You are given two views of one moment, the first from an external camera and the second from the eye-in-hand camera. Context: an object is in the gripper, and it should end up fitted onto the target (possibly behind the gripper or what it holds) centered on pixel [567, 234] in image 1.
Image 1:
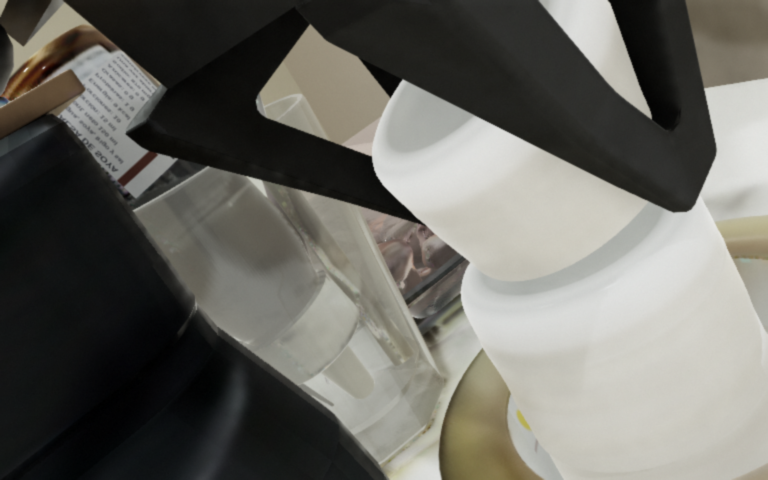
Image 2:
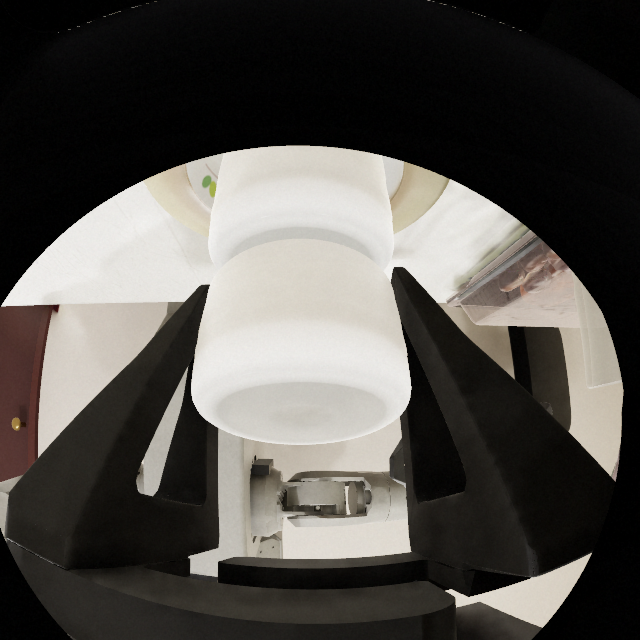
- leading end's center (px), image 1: (565, 170)
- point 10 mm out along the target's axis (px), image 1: (546, 194)
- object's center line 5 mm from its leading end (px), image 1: (550, 155)
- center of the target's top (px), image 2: (300, 267)
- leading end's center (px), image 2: (300, 312)
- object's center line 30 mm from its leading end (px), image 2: (301, 412)
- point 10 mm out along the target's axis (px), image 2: (300, 300)
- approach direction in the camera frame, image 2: [-0.02, -0.95, 0.30]
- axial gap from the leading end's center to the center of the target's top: 11.1 mm
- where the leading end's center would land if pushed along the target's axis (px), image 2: (301, 277)
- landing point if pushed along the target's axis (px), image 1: (587, 215)
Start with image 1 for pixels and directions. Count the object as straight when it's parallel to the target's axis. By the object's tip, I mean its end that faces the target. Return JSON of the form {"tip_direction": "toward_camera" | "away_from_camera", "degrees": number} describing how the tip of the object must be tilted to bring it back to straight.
{"tip_direction": "toward_camera", "degrees": 12}
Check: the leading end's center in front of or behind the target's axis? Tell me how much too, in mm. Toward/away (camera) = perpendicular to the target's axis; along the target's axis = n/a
behind, 4.2 mm
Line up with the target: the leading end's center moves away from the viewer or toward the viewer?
toward
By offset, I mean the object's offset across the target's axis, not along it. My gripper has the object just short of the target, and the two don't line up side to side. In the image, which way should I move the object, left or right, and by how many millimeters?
Left, 5.3 mm
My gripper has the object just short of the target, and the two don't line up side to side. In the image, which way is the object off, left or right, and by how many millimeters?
Right, 5.3 mm
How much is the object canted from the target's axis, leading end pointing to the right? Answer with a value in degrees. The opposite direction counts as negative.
16
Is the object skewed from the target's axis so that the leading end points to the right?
yes
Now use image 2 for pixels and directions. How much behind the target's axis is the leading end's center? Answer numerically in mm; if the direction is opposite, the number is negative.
6.8
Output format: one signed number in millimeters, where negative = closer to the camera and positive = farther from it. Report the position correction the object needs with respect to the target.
-6.8
